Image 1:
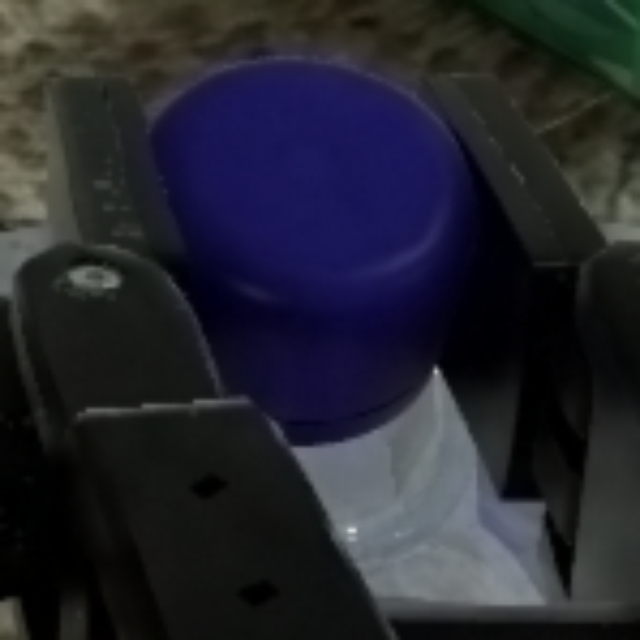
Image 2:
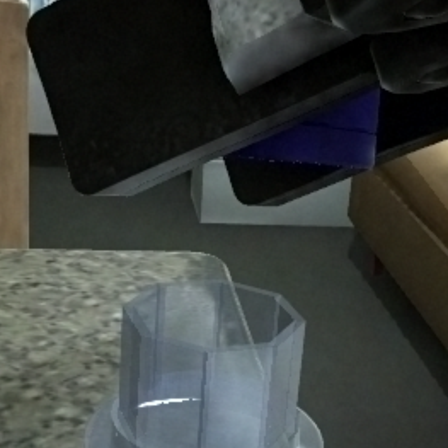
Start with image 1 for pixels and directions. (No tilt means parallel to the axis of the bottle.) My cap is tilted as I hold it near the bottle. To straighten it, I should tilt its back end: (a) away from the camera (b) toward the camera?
b
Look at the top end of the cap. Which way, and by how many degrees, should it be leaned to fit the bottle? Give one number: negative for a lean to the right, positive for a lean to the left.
+15.0°
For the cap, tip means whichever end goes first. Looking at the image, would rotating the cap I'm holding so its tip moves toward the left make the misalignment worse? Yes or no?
Yes
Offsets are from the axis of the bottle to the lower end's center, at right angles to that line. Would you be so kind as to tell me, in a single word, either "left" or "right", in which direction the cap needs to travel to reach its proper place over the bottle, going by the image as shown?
right
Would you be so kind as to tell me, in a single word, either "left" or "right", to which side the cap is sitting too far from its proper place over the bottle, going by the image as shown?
left
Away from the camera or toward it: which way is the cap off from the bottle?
toward
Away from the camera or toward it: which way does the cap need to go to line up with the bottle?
away
